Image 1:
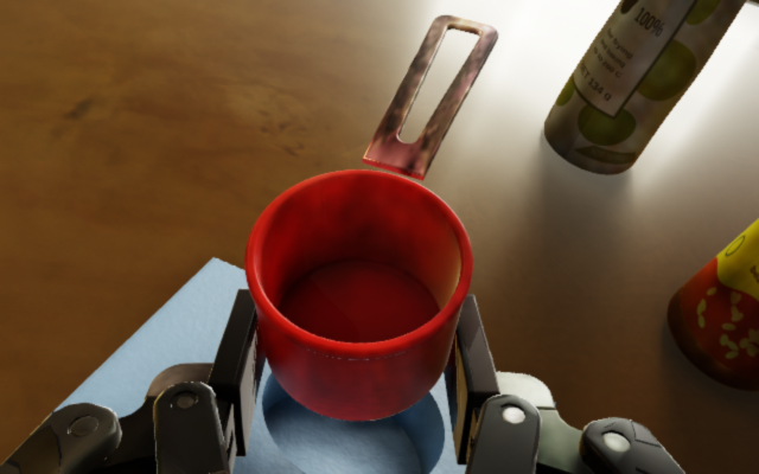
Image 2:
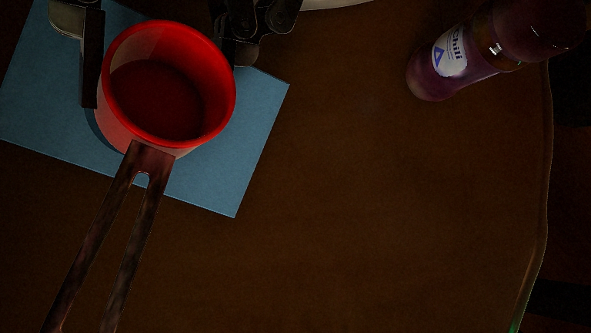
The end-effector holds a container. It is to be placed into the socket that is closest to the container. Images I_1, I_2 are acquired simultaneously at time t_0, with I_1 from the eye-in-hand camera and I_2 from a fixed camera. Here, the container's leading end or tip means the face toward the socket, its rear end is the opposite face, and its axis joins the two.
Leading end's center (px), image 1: (358, 332)
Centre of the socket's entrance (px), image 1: (355, 410)
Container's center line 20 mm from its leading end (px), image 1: (358, 291)
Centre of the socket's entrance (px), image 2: (142, 105)
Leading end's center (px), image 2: (153, 109)
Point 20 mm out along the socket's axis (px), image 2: (138, 106)
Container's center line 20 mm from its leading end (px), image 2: (164, 95)
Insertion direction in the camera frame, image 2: [-0.28, -0.16, 0.95]
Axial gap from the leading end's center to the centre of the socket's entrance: 2.85 cm
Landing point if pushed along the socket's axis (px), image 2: (156, 108)
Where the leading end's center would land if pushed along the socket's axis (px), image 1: (331, 404)
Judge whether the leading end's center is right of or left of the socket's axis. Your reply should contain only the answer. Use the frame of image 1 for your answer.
Left
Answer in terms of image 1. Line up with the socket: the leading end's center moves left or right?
Right
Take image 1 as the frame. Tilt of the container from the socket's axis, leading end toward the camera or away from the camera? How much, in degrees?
23° away
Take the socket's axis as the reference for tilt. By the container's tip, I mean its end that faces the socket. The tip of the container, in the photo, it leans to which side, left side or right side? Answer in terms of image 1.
right
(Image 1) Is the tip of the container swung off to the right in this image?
Yes.
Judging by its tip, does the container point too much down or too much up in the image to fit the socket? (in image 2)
down
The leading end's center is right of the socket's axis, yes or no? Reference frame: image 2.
Yes
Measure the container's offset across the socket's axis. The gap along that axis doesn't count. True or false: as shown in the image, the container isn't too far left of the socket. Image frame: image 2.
True
